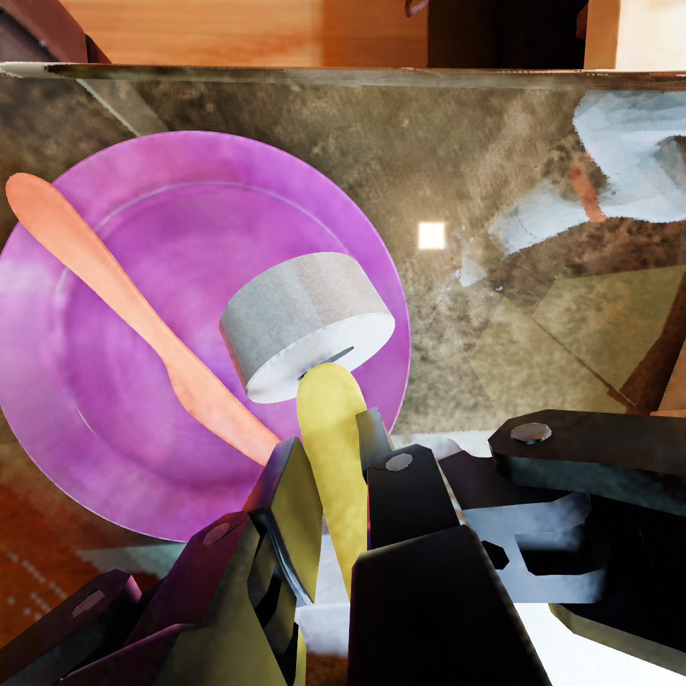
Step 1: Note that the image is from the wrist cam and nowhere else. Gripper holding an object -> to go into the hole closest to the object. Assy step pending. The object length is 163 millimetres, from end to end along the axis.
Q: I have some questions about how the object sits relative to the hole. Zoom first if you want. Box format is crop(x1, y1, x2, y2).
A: crop(150, 280, 440, 570)
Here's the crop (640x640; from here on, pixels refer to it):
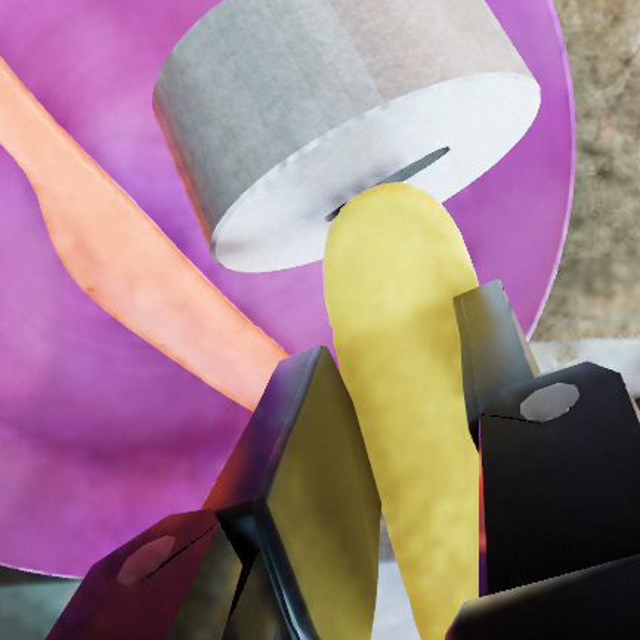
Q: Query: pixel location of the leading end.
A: [372, 187]
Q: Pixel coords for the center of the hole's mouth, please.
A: [386, 184]
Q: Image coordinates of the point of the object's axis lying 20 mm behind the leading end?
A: [409, 316]
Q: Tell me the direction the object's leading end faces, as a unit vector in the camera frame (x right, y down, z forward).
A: [-0.29, -0.89, 0.36]
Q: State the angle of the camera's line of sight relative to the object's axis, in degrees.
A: 71
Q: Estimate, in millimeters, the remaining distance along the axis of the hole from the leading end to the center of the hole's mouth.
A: 1.3 mm
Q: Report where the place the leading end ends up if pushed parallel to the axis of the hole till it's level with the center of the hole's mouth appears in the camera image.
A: [368, 180]
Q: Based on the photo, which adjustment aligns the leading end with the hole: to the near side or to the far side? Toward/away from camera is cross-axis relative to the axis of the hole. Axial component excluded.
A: far side
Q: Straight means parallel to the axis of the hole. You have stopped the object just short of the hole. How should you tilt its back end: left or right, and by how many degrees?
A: Right, 11°
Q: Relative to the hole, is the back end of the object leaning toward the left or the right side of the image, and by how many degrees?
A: Toward the left side, 11 degrees
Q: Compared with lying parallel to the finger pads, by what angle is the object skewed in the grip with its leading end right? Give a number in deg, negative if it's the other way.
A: 3
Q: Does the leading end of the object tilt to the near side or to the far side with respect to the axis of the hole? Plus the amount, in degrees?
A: 1 degree to the far side
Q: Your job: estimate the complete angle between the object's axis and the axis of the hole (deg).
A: 11
